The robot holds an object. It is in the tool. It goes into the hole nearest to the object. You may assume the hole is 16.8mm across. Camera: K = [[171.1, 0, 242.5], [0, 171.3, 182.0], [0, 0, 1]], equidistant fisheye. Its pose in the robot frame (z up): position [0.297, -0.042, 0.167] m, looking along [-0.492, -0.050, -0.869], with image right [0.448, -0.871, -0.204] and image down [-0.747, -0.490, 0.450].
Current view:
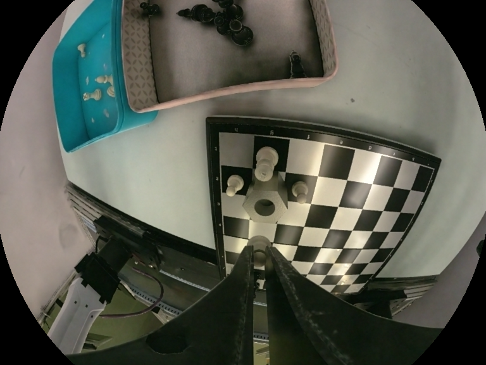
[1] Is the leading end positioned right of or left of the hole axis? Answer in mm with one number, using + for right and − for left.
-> 0.8
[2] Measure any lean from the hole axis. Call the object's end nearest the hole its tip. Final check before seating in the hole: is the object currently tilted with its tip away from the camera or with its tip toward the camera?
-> It is tilted with its tip 27.8° away from the camera.
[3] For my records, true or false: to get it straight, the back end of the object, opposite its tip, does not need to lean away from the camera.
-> False
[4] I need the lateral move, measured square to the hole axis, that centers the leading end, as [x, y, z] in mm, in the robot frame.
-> [4.1, 2.6, 0.0]
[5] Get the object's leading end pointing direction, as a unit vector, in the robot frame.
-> [-0.45, -0.13, -0.88]
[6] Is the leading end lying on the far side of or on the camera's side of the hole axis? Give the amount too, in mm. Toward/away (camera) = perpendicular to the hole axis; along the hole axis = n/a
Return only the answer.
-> Far side, 4.8 mm
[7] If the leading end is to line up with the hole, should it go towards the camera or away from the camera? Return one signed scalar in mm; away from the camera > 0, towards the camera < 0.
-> -4.8
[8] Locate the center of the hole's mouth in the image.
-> (264, 207)
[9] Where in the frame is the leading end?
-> (258, 246)
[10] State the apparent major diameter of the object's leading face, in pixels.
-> 25 px
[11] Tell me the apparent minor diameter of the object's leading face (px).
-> 22 px
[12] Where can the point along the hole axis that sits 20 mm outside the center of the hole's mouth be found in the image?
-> (261, 224)
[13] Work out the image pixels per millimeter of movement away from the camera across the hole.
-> 1.0
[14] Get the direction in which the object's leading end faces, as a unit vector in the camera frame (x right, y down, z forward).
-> [0.09, 0.00, 1.00]
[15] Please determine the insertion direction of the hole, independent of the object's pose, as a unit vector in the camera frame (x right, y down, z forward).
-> [0.20, -0.45, 0.87]
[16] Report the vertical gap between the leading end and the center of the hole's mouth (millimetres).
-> 36.6 mm
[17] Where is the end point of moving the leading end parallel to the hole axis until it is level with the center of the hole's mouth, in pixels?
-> (264, 212)
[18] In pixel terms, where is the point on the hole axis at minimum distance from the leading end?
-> (258, 241)
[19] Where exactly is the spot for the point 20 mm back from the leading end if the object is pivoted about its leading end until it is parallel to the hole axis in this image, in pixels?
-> (253, 271)
